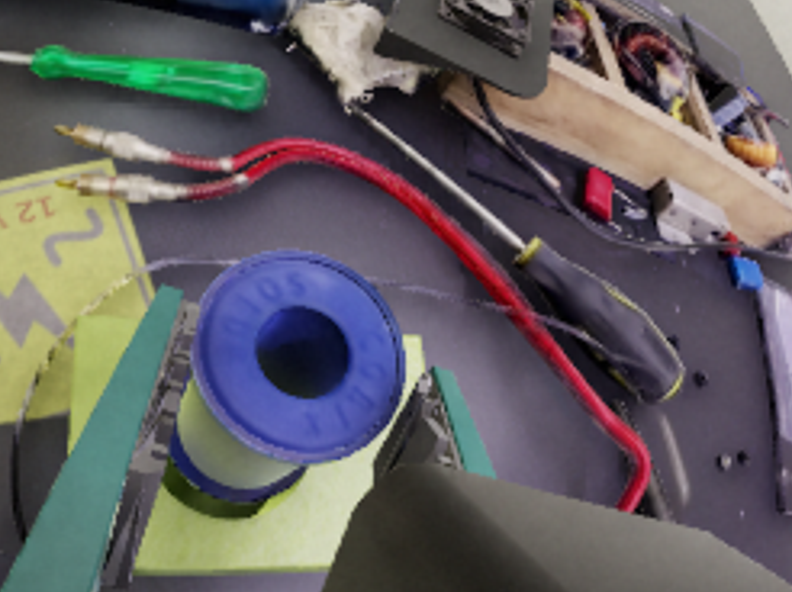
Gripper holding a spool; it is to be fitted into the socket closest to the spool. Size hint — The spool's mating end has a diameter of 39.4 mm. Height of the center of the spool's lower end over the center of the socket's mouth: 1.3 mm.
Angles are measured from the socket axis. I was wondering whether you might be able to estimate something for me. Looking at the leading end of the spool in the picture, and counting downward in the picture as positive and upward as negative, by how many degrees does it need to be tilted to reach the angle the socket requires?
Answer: +2°

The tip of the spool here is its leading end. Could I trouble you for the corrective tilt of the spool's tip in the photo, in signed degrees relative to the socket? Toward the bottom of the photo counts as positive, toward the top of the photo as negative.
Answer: +2°

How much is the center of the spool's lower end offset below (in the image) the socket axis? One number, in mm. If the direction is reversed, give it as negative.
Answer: -2.3

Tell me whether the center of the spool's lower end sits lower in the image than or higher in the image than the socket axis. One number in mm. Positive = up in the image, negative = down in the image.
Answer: 2.3

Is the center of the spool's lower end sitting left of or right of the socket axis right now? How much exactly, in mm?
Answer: 2.4 mm right

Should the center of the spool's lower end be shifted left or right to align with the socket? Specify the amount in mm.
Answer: 2.4 mm left

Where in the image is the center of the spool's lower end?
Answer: [241, 425]

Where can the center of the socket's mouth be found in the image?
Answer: [230, 434]

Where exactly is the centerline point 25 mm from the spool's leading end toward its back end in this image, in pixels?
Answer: [265, 397]

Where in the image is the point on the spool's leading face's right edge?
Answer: [316, 428]

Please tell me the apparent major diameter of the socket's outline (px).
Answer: 169

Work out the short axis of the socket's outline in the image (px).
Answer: 160

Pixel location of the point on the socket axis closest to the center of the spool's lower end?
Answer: [231, 433]

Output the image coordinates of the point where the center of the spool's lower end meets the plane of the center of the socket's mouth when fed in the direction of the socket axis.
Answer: [240, 426]
